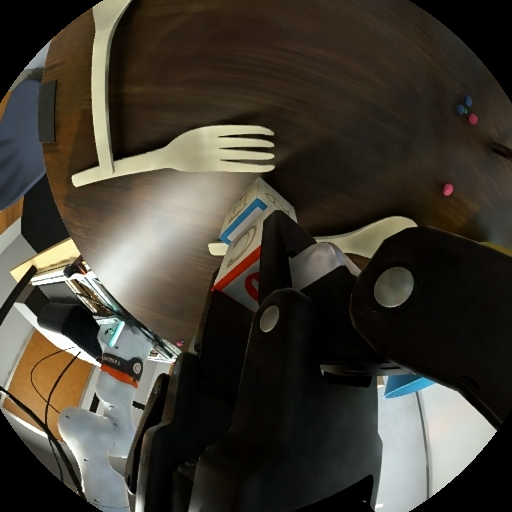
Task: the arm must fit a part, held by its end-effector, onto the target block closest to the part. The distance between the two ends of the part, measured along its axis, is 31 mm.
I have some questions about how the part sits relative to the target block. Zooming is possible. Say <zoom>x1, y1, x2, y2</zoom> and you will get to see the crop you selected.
<zoom>180, 150, 350, 320</zoom>
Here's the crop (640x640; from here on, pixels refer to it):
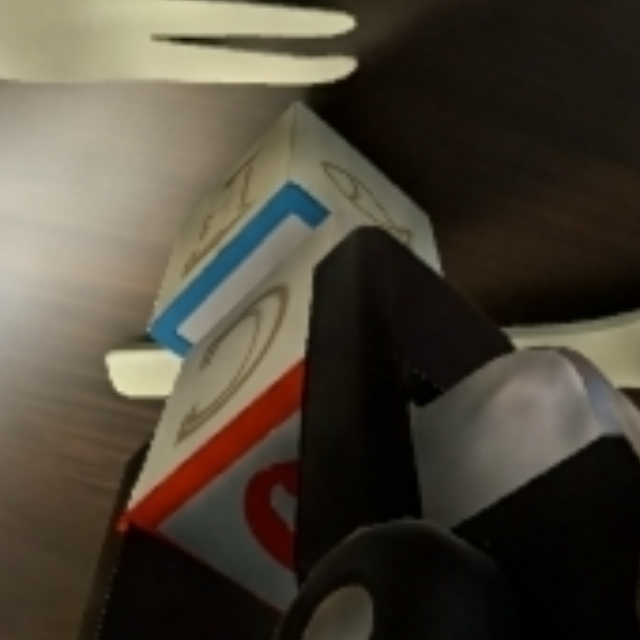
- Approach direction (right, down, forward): [0.07, -0.65, 0.76]
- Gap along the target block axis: 3.4 mm
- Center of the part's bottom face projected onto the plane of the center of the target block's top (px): [347, 342]
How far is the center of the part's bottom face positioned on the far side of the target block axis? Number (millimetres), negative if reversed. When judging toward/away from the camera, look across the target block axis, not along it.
+1.3
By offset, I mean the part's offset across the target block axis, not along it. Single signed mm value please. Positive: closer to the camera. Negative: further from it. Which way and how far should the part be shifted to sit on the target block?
1.3
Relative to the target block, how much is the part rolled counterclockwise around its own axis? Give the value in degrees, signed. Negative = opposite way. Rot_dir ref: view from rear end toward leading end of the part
-0.4
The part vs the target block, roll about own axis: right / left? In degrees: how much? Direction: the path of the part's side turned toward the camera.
Right, 0.4°
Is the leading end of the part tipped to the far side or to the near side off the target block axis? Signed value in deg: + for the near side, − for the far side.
-3.7
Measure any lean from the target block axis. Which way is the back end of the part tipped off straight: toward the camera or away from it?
The back end is tipped toward the camera.
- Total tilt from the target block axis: 4.9°
